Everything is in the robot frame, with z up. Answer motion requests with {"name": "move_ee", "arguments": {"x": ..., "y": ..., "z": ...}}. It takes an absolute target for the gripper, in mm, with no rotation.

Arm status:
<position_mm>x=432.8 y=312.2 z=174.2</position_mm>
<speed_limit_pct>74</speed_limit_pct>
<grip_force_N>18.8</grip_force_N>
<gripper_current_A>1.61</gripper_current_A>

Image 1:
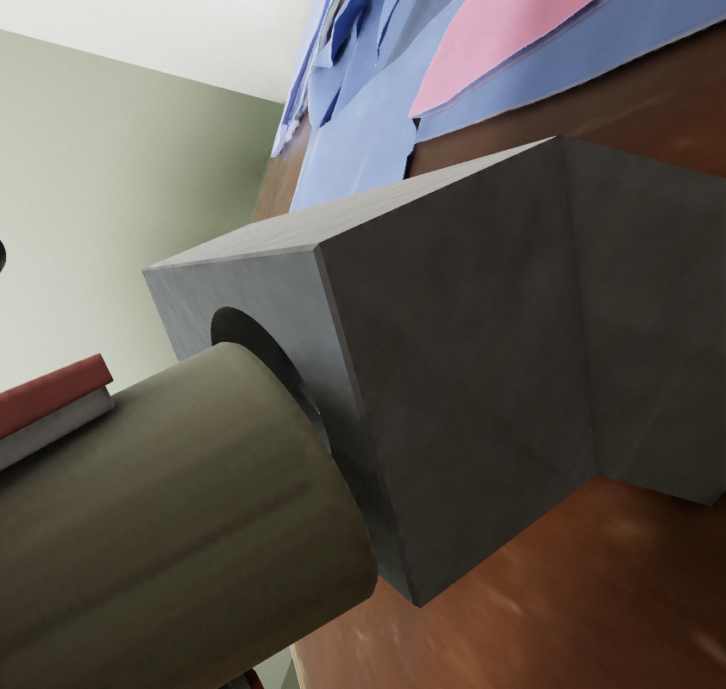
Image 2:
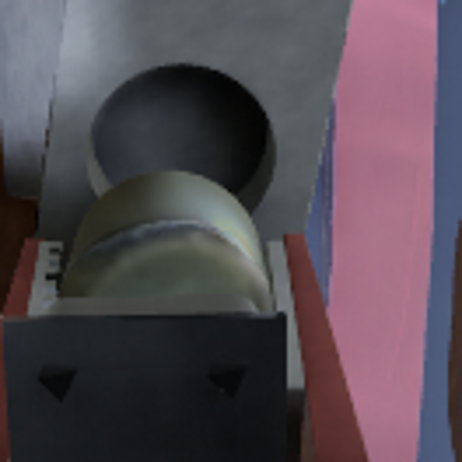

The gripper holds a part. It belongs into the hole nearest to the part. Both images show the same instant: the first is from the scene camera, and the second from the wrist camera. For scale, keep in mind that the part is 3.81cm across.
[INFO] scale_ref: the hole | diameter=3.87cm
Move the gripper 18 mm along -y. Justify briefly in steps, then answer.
Now at x=432.8 y=312.2 z=174.2
Move by x=0.0 y=-18.0 z=0.0
x: 432.8 + 0.0 = 432.8
y: 312.2 - 18.0 = 294.2
z: 174.2 + 0.0 = 174.2
=> {"name": "move_ee", "arguments": {"x": 432.8, "y": 294.2, "z": 174.2}}
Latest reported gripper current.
1.61 A
